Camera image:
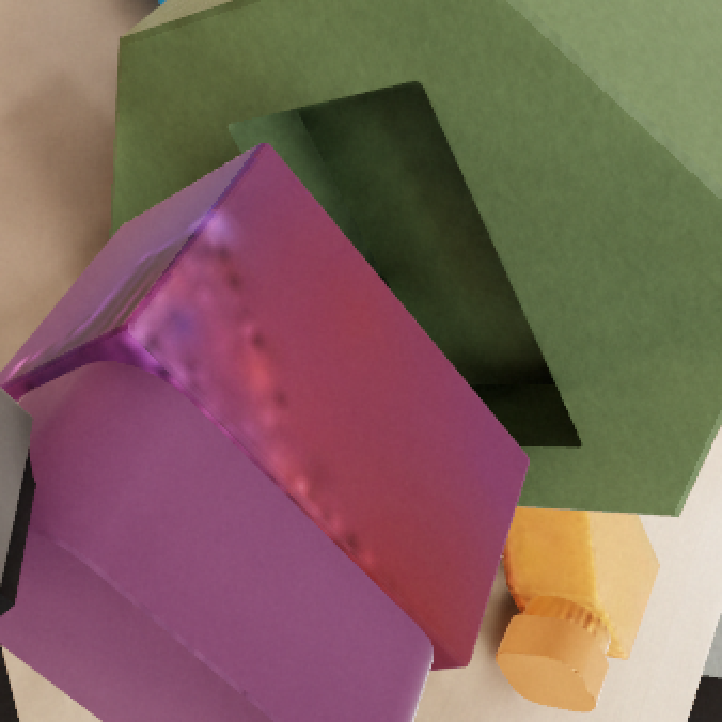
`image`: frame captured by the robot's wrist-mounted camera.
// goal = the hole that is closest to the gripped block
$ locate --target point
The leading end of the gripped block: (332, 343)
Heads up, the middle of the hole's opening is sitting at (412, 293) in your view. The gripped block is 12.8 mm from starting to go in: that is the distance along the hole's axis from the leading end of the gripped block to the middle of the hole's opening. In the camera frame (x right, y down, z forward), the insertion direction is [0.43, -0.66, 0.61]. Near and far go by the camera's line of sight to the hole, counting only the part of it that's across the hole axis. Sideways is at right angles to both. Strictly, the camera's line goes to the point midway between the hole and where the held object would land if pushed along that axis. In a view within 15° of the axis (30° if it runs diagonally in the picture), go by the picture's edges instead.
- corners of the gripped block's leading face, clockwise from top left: (120, 224), (267, 135), (534, 456), (379, 496)
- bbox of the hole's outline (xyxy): [225, 79, 584, 447]
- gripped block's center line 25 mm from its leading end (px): (266, 470)
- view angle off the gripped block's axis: 49°
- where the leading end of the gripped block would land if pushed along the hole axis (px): (370, 289)
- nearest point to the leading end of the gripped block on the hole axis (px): (374, 348)
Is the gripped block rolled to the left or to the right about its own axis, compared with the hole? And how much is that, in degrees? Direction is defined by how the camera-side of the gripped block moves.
12° left
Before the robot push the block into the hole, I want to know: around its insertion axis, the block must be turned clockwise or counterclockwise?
Clockwise
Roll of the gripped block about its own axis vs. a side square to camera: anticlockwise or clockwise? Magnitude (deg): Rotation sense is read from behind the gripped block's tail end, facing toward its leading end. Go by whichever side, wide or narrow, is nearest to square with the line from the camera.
30° clockwise
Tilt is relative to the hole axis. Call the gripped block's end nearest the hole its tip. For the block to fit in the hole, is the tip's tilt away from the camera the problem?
Yes
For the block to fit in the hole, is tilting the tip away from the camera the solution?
No
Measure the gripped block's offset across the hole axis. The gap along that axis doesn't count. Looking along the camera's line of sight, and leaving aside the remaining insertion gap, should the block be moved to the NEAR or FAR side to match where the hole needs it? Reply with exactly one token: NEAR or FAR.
NEAR
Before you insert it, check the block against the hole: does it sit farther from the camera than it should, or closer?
Farther
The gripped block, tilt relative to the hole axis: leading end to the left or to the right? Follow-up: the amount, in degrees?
6° left
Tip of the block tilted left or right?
Left
